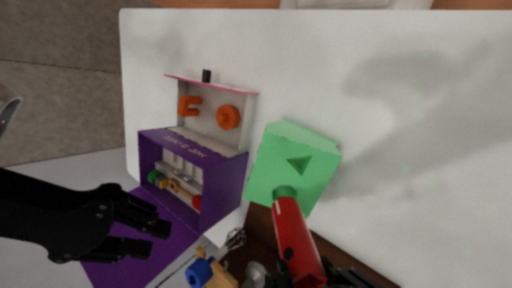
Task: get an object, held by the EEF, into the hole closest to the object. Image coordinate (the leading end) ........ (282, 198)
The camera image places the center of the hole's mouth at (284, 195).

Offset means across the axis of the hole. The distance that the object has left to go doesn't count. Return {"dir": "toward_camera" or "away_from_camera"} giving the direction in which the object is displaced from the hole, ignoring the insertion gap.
{"dir": "toward_camera"}
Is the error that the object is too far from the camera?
No
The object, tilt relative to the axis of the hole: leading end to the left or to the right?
Left
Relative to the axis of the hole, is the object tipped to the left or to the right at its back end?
Right
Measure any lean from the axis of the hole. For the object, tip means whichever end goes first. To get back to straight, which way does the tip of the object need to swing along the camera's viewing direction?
Away from the camera
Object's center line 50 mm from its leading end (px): (291, 230)
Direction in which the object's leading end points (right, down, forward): [-0.07, -0.44, 0.89]
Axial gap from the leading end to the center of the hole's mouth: 11.6 mm
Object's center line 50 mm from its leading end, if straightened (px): (283, 228)
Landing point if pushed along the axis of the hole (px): (282, 192)
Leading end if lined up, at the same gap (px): (285, 201)
